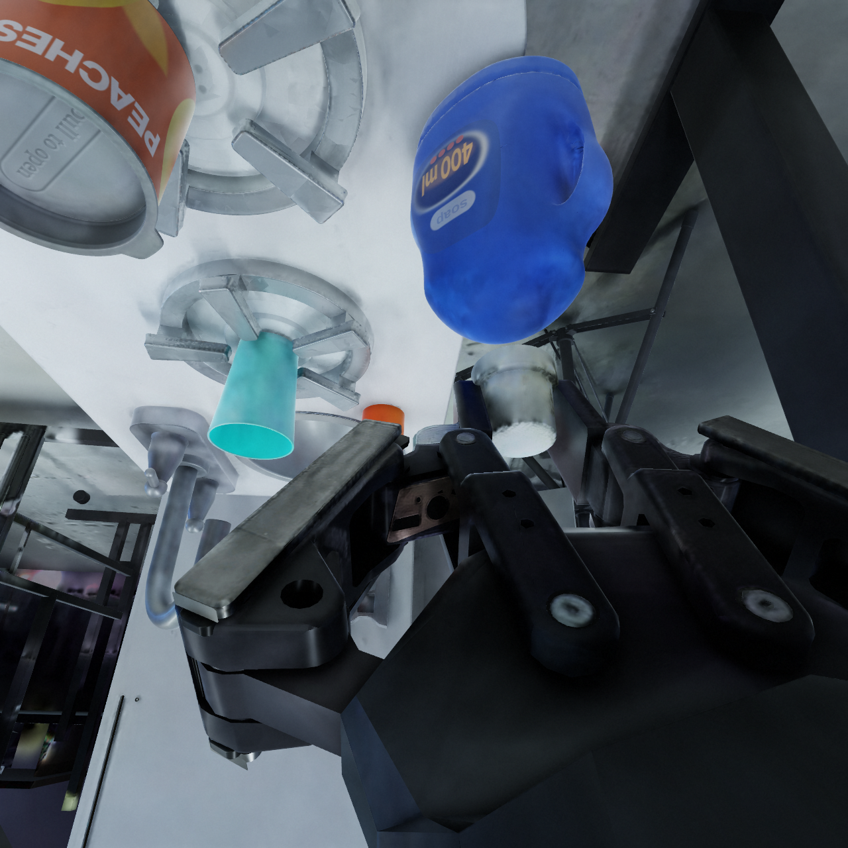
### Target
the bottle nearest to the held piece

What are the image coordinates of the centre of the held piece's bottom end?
(512, 371)

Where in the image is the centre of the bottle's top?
(511, 328)

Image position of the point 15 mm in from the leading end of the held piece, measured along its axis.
(518, 412)

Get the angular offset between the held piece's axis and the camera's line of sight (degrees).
52

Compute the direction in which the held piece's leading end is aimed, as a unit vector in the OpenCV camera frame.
[-0.01, -0.83, 0.55]

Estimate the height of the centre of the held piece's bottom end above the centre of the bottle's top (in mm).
17.6

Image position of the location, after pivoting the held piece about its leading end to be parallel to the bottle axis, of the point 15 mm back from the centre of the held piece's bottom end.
(515, 414)

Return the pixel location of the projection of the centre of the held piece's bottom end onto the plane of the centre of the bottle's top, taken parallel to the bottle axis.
(509, 325)

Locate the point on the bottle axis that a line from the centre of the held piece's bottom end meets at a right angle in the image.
(514, 374)

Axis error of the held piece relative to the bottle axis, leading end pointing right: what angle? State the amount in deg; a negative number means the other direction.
-3

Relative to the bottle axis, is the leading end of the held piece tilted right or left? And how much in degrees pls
3° left

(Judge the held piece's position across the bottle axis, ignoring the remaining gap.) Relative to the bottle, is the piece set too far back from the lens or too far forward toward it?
Too far forward toward the lens, 1.6 mm.

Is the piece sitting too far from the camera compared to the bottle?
No

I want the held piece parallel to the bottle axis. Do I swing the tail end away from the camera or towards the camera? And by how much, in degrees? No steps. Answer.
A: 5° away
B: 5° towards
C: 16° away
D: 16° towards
A

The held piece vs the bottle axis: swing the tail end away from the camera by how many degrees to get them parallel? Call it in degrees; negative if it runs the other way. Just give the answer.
+5
